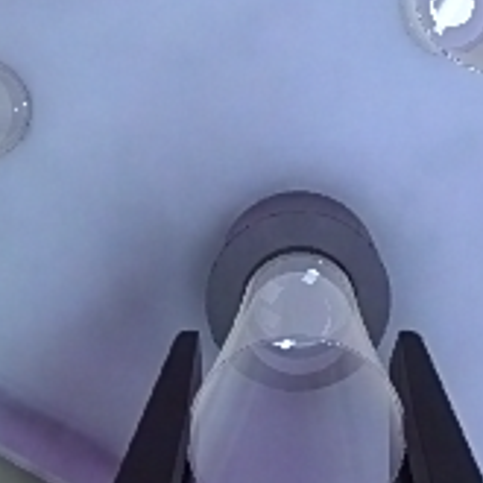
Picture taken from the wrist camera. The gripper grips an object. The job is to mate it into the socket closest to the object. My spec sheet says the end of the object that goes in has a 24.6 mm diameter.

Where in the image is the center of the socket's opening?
(298, 302)
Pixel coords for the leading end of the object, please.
(299, 302)
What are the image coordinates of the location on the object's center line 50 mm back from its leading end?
(295, 423)
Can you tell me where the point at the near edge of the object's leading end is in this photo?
(298, 250)
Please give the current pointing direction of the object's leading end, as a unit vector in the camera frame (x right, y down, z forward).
[-0.04, -0.19, 0.98]
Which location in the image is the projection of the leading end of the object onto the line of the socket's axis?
(298, 304)
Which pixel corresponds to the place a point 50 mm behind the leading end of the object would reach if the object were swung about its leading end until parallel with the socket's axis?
(301, 394)
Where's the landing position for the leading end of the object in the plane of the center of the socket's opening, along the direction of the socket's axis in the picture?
(299, 301)
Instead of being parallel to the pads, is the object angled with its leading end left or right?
right
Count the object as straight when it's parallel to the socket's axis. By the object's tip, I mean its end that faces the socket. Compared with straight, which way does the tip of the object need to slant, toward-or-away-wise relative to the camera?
Away from the camera
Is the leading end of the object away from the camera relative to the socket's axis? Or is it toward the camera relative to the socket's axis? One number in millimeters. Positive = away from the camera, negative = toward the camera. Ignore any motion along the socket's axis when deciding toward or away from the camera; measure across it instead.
-0.4
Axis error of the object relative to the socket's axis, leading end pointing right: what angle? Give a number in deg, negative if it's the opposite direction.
1.1
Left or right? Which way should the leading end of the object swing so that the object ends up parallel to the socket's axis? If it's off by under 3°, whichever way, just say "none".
none
